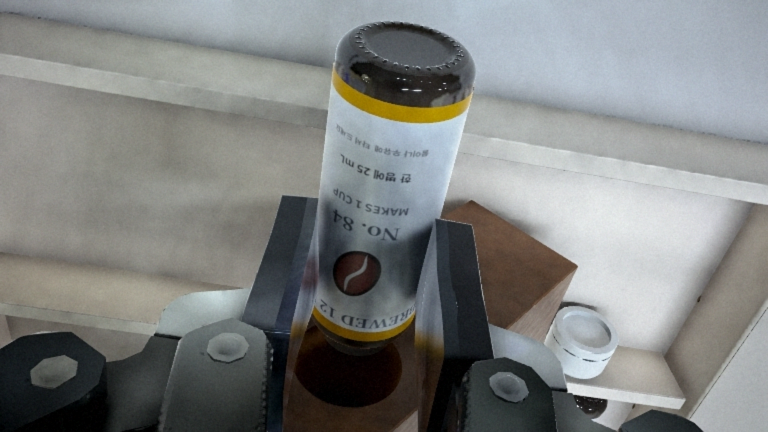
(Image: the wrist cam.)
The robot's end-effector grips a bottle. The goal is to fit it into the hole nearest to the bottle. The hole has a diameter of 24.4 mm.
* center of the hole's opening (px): (347, 360)
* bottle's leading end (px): (357, 327)
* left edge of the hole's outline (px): (293, 348)
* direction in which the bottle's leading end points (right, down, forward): [-0.15, 0.77, 0.62]
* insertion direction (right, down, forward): [-0.18, 0.79, 0.59]
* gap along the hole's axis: 2.4 mm
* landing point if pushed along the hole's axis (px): (355, 335)
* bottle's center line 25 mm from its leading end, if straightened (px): (376, 243)
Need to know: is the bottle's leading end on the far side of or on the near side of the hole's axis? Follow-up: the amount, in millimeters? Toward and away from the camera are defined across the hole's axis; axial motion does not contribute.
7.9 mm to the far side
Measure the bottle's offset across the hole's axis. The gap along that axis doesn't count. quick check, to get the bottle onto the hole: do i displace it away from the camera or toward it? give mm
toward the camera, 7.9 mm
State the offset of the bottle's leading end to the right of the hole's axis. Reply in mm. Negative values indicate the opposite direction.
0.4
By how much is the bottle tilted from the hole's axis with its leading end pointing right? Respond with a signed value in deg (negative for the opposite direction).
1
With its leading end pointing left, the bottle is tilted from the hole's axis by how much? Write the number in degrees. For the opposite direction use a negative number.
-1
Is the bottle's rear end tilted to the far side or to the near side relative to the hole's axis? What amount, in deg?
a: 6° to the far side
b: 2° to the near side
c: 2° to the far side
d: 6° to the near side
b
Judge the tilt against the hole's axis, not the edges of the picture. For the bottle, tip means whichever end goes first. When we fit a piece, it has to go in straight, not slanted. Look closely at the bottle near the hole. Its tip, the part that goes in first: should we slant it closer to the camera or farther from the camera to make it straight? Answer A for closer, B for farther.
A
